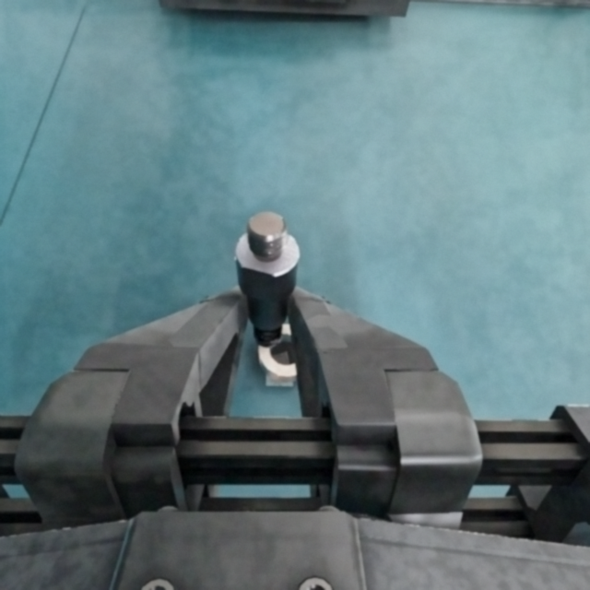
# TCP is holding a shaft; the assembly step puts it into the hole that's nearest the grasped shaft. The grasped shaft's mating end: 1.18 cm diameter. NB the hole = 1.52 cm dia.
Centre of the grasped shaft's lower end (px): [268, 337]
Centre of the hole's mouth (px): [286, 349]
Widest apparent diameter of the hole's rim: 34 px
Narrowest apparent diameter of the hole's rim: 31 px
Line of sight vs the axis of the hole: 21 degrees
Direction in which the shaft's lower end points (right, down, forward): [-0.05, 0.57, 0.82]
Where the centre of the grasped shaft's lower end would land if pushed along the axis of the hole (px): [268, 351]
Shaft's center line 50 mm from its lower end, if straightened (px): [267, 275]
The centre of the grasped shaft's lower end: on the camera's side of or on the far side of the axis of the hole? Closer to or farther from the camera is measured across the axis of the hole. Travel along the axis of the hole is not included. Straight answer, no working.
Camera's side
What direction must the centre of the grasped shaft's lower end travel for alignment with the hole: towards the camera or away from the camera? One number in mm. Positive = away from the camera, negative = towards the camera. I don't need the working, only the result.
1.4
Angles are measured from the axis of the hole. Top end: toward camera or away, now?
away
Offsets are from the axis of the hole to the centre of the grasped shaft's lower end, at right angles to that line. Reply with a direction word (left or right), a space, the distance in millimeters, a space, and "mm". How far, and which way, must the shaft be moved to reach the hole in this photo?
right 8.0 mm
